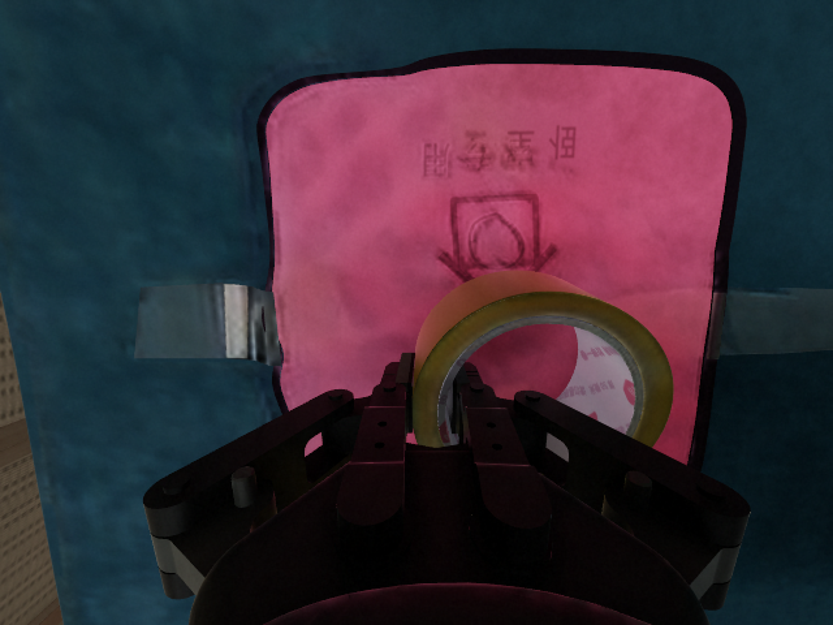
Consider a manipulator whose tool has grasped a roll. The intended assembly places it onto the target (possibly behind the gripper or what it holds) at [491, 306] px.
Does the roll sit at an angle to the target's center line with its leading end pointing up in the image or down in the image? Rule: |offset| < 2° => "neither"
Up
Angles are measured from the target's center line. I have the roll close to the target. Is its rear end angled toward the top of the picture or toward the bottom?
Bottom
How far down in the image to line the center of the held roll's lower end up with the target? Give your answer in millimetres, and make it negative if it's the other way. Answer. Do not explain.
-24.2
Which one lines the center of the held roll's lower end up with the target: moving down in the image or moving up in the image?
Up
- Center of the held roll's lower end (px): [509, 358]
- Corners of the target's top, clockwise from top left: [257, 65], [743, 58], [687, 509], [287, 507]
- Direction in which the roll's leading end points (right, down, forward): [0.02, -0.29, 0.96]
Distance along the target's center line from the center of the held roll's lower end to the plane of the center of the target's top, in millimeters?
Can't tell exactly from nearly end-on: probably 31 to 53 mm. A look from the side would settle it.
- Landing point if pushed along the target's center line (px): [493, 342]
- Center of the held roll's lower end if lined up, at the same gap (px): [506, 314]
